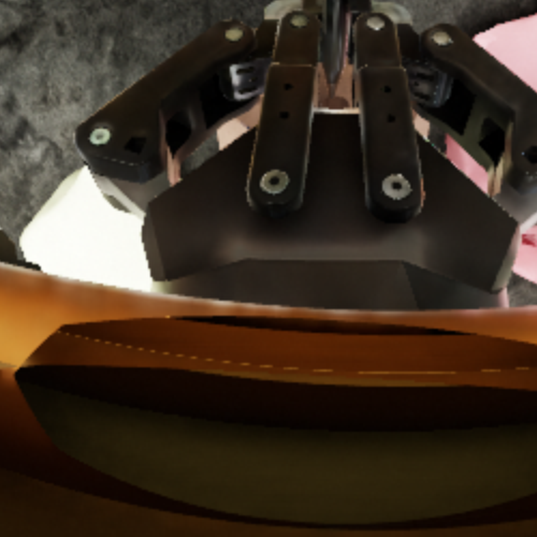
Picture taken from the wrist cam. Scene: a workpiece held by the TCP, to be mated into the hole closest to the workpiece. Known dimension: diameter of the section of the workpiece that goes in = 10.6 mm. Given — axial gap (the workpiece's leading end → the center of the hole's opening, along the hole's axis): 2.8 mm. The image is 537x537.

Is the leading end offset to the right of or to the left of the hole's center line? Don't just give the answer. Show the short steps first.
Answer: Leading end at (331, 97), hole at (335, 105)
Gap along the axis ≈ 2.8 mm
Pushed straight in, it lands at (331, 102)
Its miss has a component of 3.9 px left
Scale that way ≈ 2.39 px/mm
Offset = 3.9 / 2.39 = 1.6 mm
Answer: Left

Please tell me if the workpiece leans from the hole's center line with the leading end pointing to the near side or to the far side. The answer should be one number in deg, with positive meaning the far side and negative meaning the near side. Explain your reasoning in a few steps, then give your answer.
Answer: If it were straight, the workpiece would be seen about 49° from end-on
It's seen about 49° from end-on
Its tail end leans 49 - 49 = 0°
Answer: 0
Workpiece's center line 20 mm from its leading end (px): (333, 59)
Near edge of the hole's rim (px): (335, 115)
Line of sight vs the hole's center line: 48°
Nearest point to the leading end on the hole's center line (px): (335, 100)
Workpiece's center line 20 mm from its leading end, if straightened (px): (332, 59)
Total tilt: 1°
